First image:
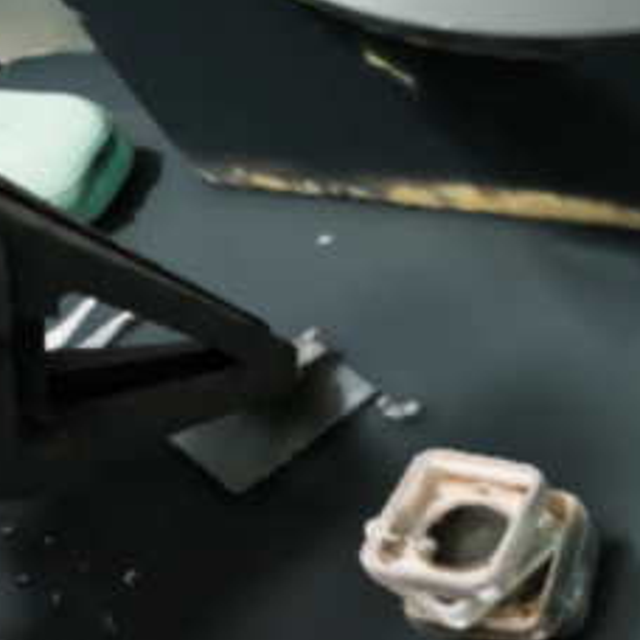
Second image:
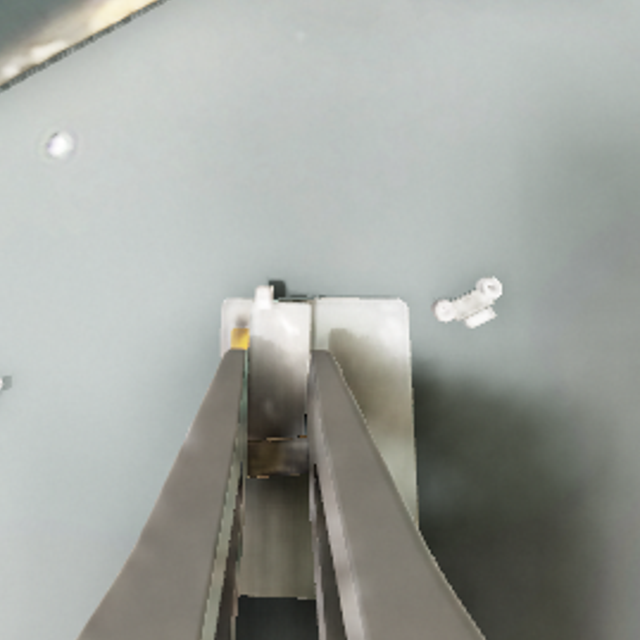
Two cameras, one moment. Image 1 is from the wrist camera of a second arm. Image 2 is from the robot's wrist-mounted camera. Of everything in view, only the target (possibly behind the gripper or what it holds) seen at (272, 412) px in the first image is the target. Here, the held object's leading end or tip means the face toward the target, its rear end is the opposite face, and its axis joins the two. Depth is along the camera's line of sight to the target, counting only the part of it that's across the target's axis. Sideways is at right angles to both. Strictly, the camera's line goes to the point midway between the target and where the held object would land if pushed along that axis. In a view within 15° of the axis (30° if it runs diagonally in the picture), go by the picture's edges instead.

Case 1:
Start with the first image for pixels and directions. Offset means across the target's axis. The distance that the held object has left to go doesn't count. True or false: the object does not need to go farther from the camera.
True
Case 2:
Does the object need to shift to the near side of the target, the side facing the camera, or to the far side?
near
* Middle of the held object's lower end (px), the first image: (283, 375)
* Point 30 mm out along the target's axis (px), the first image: (186, 327)
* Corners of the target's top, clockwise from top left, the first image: (165, 436), (306, 336), (377, 389), (235, 495)
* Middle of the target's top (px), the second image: (315, 442)
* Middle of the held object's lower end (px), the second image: (277, 382)
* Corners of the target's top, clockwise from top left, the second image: (220, 297), (408, 298), (423, 606), (216, 596)
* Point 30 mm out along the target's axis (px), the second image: (334, 546)
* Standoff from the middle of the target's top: 2 mm
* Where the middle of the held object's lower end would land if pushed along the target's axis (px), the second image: (277, 379)
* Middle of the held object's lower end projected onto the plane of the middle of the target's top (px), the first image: (288, 380)
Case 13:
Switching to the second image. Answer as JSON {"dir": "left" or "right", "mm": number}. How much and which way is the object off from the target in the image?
{"dir": "left", "mm": 6}
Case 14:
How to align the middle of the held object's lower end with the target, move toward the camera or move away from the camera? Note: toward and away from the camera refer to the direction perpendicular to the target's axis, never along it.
Away
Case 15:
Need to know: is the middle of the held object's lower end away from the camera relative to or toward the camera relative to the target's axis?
Toward
